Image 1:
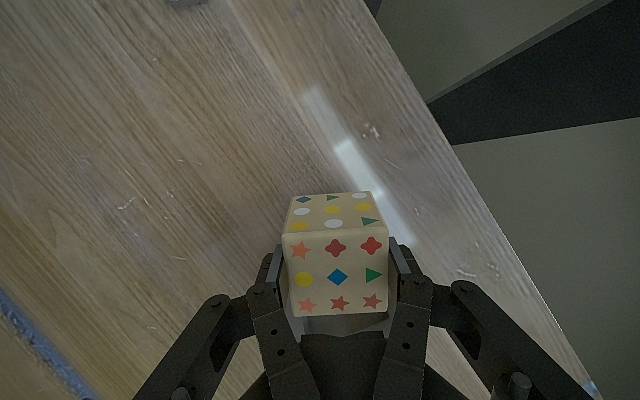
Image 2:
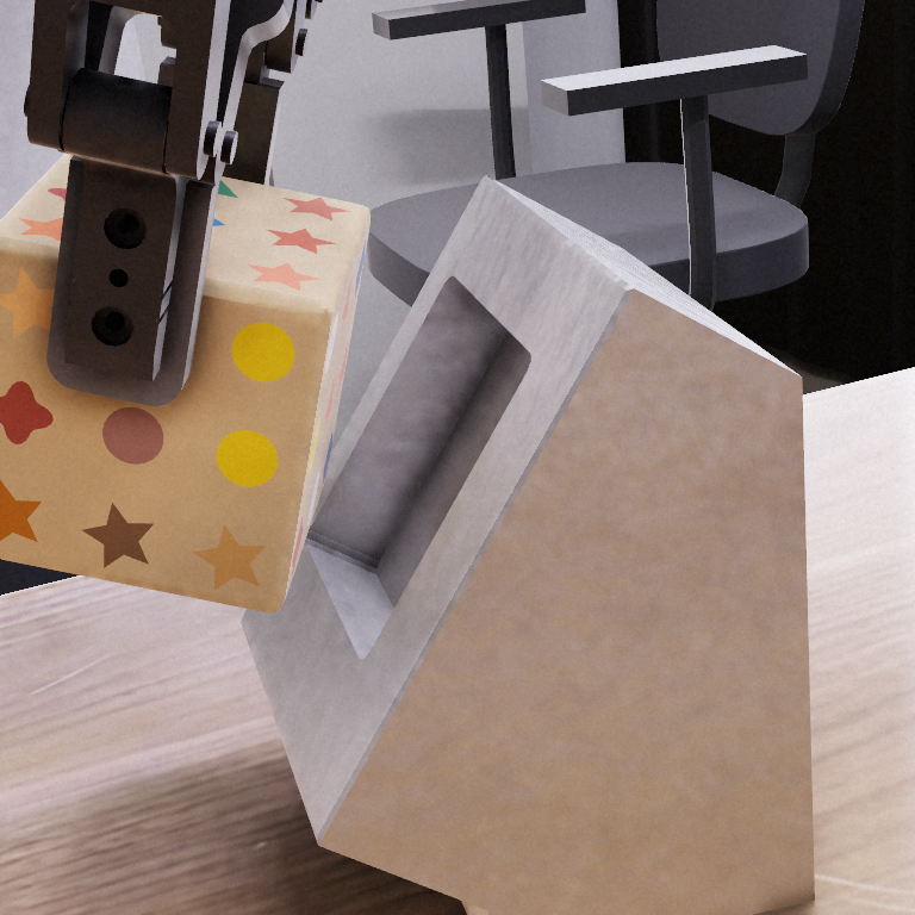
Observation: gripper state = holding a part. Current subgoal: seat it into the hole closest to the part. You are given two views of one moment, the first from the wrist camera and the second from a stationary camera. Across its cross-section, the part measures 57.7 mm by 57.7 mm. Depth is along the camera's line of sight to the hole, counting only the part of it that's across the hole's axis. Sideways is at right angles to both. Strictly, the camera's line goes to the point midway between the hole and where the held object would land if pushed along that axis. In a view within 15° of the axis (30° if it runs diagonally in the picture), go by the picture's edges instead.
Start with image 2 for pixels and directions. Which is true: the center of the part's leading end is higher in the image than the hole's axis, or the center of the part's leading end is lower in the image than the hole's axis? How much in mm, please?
higher, 2 mm
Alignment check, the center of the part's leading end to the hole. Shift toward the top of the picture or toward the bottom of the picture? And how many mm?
down, 2 mm
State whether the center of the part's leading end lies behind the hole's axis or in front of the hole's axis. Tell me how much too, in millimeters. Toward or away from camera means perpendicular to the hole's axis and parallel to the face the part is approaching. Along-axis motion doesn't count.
behind, 4 mm
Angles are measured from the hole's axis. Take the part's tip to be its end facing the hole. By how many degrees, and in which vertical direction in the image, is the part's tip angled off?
14° up
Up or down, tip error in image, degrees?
Up 14°
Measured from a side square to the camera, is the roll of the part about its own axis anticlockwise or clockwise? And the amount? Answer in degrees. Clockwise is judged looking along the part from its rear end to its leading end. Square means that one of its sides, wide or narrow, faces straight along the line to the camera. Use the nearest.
clockwise, 23 degrees
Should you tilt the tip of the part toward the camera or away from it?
away
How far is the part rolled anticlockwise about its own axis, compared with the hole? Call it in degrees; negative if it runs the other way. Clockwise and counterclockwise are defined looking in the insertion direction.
-11
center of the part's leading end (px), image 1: [337, 284]
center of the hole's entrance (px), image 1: [336, 295]
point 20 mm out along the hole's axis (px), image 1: [329, 282]
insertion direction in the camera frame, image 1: [0.30, 0.68, 0.66]
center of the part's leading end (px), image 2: [329, 403]
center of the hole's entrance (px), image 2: [409, 456]
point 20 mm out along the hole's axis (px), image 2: [311, 410]
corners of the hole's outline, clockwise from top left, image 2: [450, 272], [535, 357], [362, 665], [303, 539]
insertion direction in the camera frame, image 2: [0.84, 0.40, 0.35]
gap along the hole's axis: 16 mm
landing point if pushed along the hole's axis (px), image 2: [407, 440]
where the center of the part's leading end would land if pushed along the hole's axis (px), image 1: [343, 294]
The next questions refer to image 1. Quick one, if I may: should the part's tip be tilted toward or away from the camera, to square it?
Away
